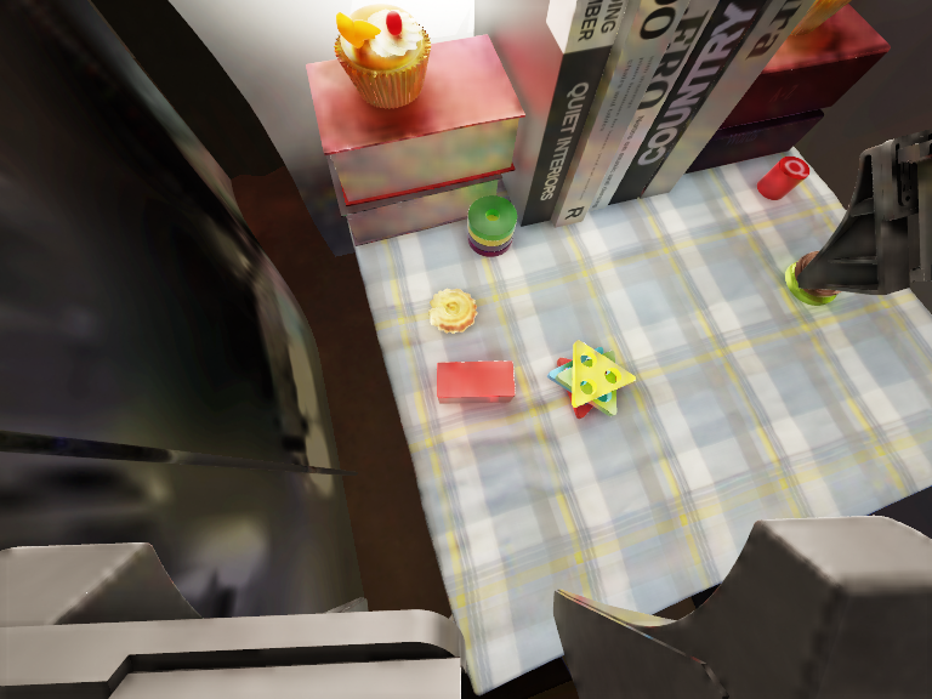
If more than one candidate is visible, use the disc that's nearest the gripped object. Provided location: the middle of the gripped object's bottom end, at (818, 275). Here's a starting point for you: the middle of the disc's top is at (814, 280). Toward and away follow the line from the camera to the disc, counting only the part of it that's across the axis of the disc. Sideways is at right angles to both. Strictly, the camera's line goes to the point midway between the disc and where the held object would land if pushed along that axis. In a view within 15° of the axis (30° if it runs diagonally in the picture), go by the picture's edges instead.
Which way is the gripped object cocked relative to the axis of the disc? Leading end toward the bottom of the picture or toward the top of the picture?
Up
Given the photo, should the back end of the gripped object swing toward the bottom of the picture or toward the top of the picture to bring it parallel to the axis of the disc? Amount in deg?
8° up
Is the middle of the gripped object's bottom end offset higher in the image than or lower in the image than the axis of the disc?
Higher
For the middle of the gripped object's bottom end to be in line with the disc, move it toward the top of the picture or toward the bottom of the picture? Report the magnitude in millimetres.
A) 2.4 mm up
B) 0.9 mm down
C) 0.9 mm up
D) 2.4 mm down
D
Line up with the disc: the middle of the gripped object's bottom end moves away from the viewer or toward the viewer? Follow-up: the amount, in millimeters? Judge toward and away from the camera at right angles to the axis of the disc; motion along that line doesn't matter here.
1.9 mm toward
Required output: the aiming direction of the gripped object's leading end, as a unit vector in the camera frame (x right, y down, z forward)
[-0.04, 0.19, 0.98]
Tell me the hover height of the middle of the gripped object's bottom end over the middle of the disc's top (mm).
4.5
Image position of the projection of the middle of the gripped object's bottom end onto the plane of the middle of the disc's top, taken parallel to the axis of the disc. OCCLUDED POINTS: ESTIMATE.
(813, 277)
